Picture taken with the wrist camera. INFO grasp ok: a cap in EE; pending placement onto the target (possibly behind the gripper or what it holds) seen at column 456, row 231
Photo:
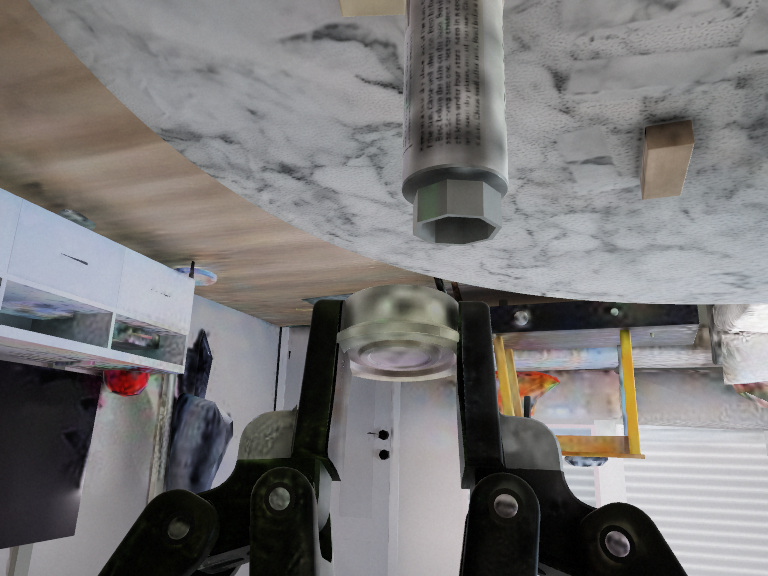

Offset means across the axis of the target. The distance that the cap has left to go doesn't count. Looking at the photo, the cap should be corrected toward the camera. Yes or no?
No
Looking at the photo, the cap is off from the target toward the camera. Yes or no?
Yes
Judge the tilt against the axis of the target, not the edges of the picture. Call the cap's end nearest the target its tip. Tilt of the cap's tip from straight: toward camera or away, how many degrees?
Away, 10°
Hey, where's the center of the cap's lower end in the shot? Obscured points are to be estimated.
(400,309)
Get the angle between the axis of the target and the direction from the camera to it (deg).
69
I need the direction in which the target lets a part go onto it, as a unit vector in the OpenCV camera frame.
[0.03, -0.96, 0.27]
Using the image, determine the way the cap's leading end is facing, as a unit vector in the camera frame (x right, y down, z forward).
[0.03, -0.90, 0.43]
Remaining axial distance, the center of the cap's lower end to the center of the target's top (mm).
23 mm
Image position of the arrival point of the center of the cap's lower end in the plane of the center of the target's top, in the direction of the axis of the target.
(402,221)
